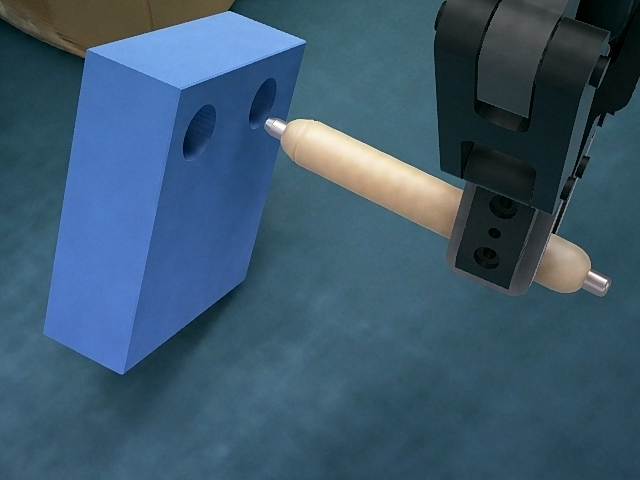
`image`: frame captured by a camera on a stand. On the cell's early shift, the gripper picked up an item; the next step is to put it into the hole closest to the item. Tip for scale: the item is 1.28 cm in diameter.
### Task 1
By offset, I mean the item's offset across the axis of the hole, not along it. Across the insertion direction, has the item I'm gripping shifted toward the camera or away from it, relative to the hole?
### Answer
It has shifted toward the camera.

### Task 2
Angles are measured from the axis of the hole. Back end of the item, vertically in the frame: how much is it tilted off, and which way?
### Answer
3°, down

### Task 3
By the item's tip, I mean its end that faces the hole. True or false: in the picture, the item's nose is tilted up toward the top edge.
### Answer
True

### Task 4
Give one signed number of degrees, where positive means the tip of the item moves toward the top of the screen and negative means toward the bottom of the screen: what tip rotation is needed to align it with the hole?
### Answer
-3

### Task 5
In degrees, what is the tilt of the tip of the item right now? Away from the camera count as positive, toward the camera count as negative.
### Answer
-3°

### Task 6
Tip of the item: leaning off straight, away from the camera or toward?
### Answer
Toward

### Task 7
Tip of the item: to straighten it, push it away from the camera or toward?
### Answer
Away

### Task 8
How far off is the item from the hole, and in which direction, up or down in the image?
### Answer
4.5 mm down

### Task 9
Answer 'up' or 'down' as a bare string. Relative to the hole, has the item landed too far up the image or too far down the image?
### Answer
down

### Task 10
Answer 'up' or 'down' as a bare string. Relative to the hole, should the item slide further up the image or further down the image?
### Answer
up
